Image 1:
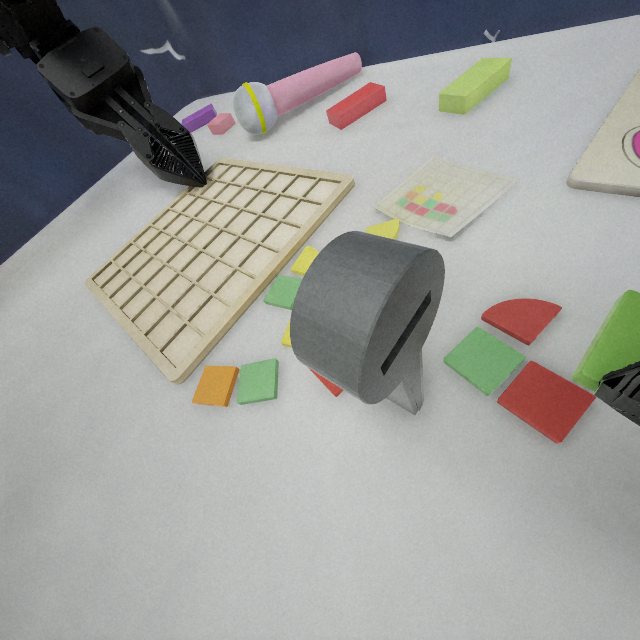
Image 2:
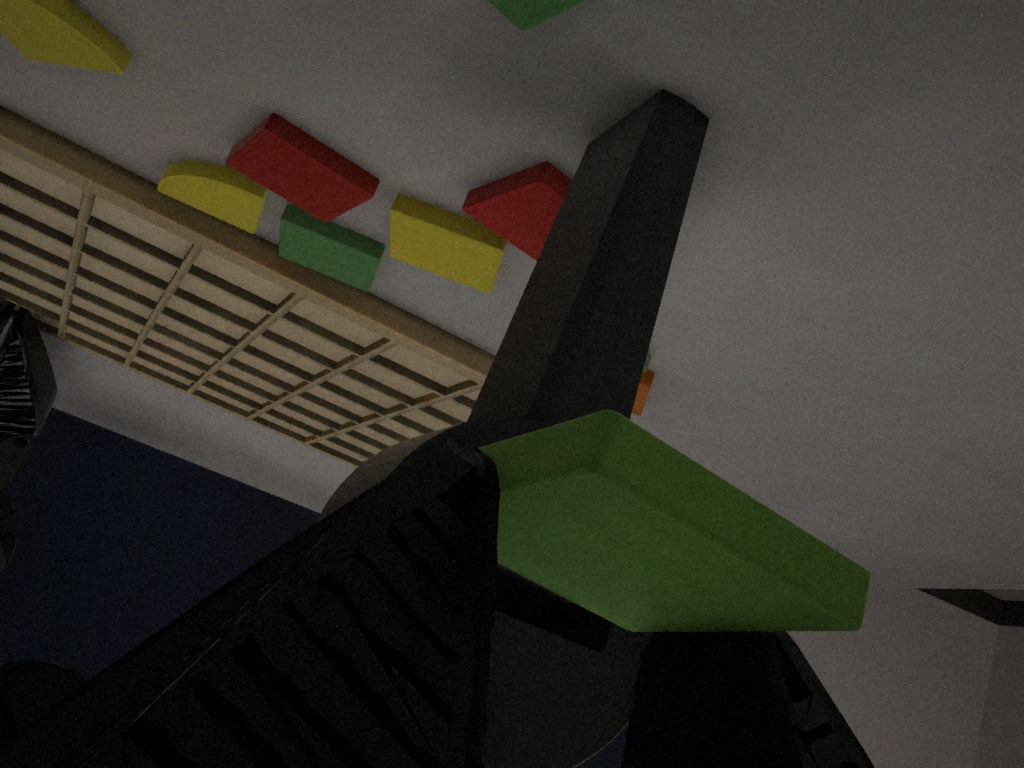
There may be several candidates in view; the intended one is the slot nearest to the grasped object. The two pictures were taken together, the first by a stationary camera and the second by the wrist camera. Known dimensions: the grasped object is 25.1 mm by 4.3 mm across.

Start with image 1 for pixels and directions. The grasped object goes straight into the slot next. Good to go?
No. Swing the grasped object's tail end 8.3° toward the top of the picture and 2.9° toward the viewer, pivoting on its leading end. Roll it 2.8° anticlockwise, as seen from its tail end. Move the grasped object 16 mm toward the bottom of the picture and 8 mm toward the viewer. Then guide it straight in.
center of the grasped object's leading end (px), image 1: (599, 332)
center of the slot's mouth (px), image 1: (407, 332)
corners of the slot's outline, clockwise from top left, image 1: (430, 289), (431, 301), (383, 376), (380, 367)
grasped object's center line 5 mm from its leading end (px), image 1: (628, 345)
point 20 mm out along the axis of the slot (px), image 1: (485, 365)
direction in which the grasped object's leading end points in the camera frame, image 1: [-0.72, -0.50, 0.48]
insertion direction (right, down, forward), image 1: [-0.75, -0.37, 0.55]
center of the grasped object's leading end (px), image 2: (528, 552)
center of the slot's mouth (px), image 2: (522, 594)
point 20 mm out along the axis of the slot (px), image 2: (603, 602)
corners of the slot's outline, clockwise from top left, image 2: (436, 531), (616, 608), (602, 653), (419, 579)
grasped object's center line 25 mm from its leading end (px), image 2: (743, 526)
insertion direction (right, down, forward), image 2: [-0.42, 0.15, 0.90]
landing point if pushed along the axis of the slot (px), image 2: (395, 550)
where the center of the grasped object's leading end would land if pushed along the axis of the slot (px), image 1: (437, 282)
